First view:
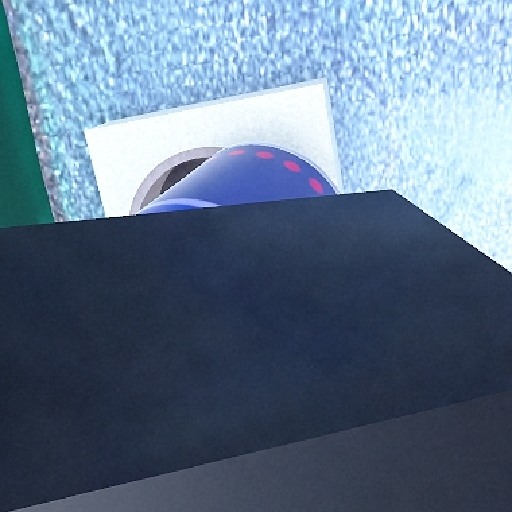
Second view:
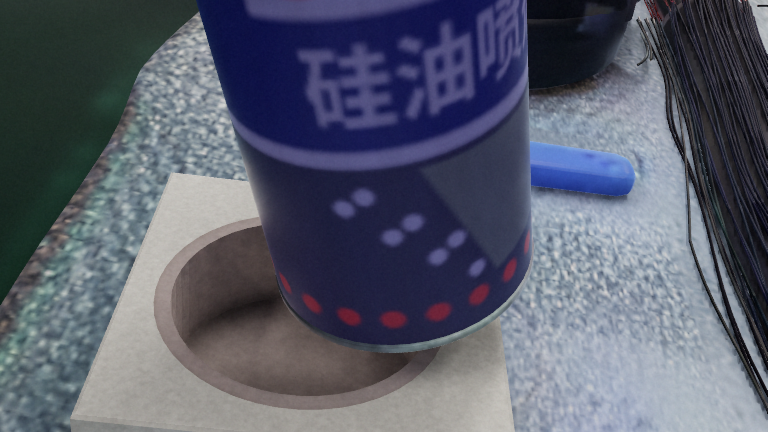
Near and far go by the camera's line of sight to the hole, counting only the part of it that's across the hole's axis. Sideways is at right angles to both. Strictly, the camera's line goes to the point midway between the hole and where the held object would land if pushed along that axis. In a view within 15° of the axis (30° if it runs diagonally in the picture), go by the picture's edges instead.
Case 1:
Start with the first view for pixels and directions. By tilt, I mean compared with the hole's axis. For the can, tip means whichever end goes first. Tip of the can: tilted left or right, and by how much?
Right by 7.4°

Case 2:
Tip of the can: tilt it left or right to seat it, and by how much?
Left by 7.4°

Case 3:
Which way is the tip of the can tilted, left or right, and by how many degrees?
Right, 7.4 degrees

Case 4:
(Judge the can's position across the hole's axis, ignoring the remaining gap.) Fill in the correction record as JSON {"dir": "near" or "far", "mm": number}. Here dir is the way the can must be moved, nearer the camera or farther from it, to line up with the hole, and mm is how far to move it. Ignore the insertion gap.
{"dir": "far", "mm": 20}

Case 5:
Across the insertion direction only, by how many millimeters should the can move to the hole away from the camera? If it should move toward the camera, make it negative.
+20 mm

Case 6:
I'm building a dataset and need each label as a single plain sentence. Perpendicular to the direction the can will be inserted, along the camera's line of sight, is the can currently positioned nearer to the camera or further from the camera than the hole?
It is positioned nearer to the camera.

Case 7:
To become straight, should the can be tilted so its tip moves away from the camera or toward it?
It should be tilted so its tip moves away from the camera.

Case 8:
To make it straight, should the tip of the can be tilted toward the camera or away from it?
The tip should be tilted 13.9° away from the camera.

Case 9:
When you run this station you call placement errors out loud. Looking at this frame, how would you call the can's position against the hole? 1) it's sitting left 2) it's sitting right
2

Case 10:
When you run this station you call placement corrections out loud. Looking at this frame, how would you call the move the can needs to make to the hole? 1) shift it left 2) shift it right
1
